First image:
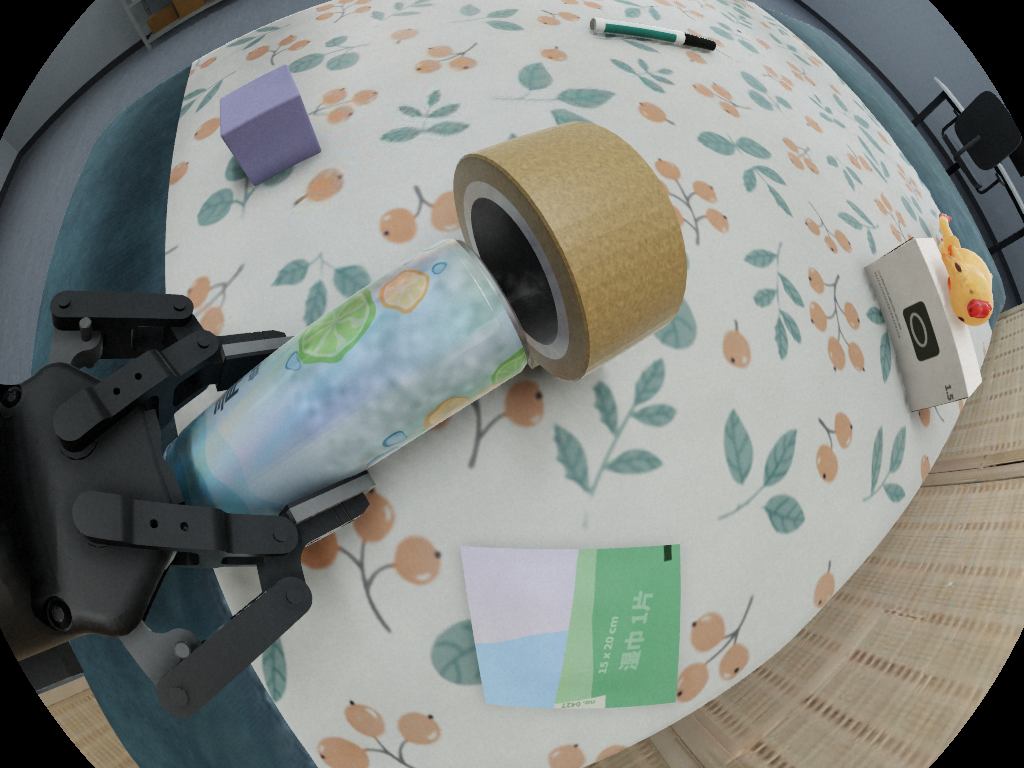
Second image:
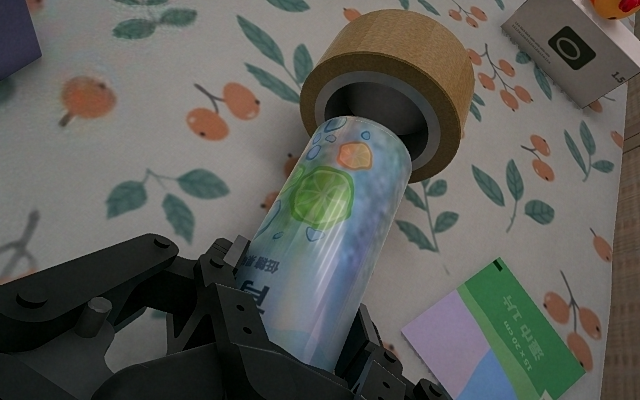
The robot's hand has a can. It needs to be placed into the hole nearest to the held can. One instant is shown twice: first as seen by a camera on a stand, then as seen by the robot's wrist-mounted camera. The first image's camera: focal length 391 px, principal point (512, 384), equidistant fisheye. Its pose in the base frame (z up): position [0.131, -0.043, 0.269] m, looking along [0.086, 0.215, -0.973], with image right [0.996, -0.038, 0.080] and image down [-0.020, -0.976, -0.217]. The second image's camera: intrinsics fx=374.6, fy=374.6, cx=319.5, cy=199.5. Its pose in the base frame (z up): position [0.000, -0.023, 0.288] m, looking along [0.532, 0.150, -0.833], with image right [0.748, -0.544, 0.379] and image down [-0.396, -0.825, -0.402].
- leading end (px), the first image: (493, 298)
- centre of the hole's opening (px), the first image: (510, 273)
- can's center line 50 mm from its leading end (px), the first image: (377, 371)
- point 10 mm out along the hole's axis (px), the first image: (485, 285)
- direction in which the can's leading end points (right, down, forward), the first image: [0.84, -0.53, 0.08]
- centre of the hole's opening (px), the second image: (374, 128)
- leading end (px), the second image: (364, 149)
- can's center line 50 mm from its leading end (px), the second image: (327, 225)
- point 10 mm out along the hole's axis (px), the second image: (367, 141)
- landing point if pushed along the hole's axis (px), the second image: (369, 140)
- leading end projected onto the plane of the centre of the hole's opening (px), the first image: (511, 289)

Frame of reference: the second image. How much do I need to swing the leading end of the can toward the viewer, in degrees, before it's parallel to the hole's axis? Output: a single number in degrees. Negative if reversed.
-6

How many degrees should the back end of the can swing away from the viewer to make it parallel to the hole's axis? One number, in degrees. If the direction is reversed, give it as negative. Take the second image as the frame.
-6

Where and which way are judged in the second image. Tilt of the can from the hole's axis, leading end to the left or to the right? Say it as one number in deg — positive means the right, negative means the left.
0

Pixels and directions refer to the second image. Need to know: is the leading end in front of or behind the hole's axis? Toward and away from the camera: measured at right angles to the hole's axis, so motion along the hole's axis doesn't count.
behind

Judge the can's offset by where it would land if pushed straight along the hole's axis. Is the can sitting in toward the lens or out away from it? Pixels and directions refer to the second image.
out
